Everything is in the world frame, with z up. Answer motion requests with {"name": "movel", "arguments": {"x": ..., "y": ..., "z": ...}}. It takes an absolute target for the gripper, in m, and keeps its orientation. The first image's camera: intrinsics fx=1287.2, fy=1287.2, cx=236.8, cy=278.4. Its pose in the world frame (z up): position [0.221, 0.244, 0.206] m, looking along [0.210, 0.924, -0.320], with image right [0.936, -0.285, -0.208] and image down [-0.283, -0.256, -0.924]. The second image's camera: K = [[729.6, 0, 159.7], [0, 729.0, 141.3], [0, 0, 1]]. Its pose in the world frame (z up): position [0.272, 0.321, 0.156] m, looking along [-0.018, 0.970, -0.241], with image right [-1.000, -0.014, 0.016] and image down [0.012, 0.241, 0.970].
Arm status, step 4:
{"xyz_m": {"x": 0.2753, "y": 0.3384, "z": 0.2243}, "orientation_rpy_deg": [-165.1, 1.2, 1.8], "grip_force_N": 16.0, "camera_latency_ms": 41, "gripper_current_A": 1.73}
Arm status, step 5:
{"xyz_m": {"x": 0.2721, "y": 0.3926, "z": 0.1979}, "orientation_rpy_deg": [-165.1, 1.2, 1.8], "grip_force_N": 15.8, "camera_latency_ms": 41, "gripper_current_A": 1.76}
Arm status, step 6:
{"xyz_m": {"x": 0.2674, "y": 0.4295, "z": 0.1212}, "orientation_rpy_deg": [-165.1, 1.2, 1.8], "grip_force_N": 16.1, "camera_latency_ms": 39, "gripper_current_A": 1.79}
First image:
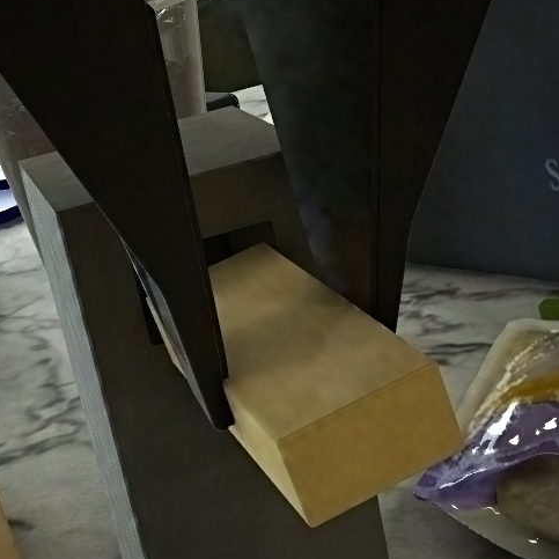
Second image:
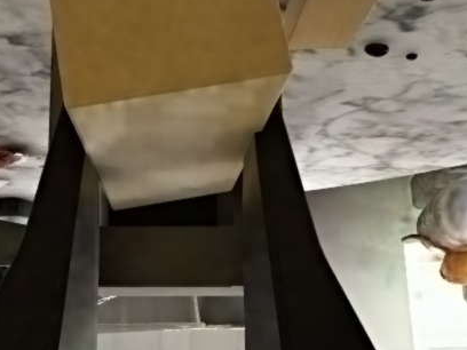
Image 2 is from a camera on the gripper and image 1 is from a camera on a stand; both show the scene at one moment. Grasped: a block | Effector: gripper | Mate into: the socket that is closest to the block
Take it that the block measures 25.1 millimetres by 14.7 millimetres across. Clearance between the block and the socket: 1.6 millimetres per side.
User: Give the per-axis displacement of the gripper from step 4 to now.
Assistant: {"x": -0.0079, "y": 0.0911, "z": -0.1031}
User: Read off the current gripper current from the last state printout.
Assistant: 1.79 A
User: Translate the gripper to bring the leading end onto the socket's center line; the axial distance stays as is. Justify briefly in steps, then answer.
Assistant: Now at {"x": 0.2674, "y": 0.4295, "z": 0.1212}
Move by {"x": 0.0002, "y": 0.0000, "z": 0.0031}
x: 0.2674 + 0.0002 = 0.2676
y: 0.4295 + 0.0000 = 0.4295
z: 0.1212 + 0.0031 = 0.1243
=> {"name": "movel", "arguments": {"x": 0.2676, "y": 0.4295, "z": 0.1243}}
